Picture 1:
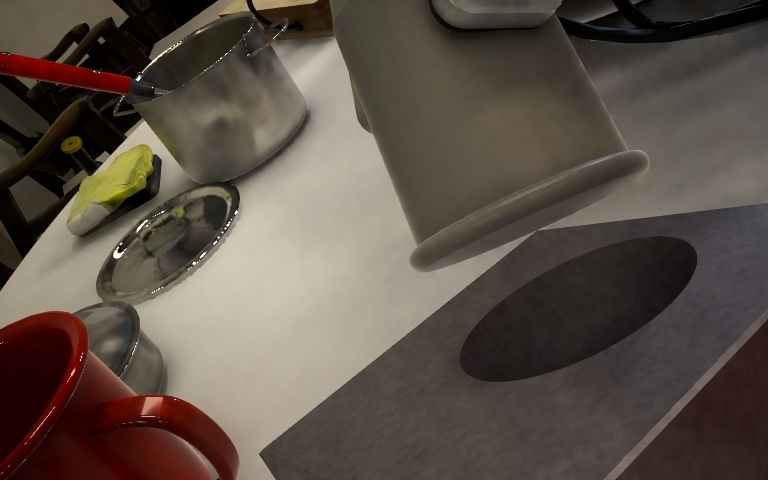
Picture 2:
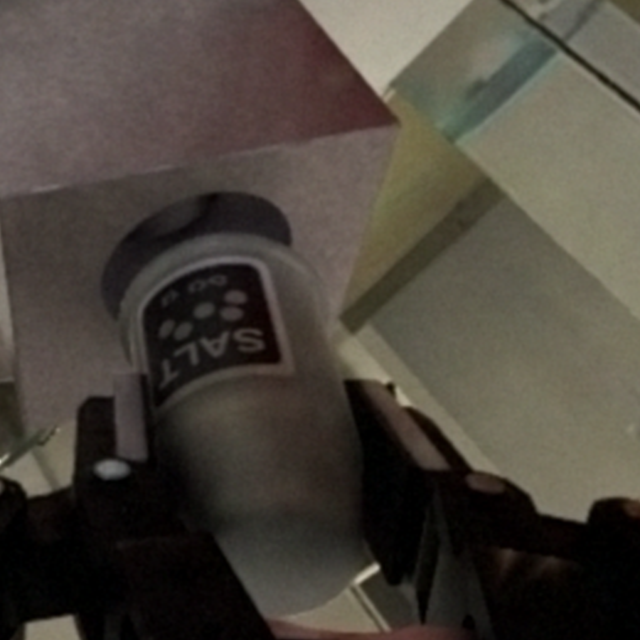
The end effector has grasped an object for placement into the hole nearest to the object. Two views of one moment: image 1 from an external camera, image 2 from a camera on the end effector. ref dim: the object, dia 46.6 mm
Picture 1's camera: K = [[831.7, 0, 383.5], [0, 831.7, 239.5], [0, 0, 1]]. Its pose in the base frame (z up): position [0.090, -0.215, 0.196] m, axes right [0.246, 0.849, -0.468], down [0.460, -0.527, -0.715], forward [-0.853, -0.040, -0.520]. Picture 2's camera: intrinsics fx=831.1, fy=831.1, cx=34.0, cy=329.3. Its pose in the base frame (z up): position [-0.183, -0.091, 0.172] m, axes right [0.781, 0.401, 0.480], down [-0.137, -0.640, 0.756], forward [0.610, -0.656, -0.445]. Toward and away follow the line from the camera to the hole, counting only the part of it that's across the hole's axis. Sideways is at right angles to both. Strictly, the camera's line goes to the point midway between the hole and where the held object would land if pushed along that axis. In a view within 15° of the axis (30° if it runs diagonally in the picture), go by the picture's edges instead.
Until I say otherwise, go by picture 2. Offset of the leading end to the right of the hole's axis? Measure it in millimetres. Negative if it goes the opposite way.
0
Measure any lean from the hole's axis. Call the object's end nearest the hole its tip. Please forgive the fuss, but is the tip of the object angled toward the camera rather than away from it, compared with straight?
No
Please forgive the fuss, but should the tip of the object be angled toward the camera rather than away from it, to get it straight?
Yes
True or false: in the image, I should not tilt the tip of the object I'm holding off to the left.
False
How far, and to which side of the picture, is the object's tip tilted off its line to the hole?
7° to the right
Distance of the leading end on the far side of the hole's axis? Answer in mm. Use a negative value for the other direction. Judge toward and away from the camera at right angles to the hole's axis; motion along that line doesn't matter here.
0
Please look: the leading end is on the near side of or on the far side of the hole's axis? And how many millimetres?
0 mm
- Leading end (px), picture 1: (532, 225)
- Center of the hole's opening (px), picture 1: (572, 304)
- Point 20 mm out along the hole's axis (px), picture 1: (522, 212)
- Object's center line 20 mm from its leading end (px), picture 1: (487, 127)
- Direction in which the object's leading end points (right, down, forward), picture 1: [0.39, 0.91, -0.12]
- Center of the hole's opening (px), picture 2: (196, 269)
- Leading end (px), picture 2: (220, 319)
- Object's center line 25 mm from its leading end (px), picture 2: (236, 389)
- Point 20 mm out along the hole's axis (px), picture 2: (224, 330)
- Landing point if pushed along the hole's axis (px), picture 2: (196, 268)
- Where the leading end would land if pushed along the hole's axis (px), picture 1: (574, 302)
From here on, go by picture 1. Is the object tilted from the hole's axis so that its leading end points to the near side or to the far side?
Near side
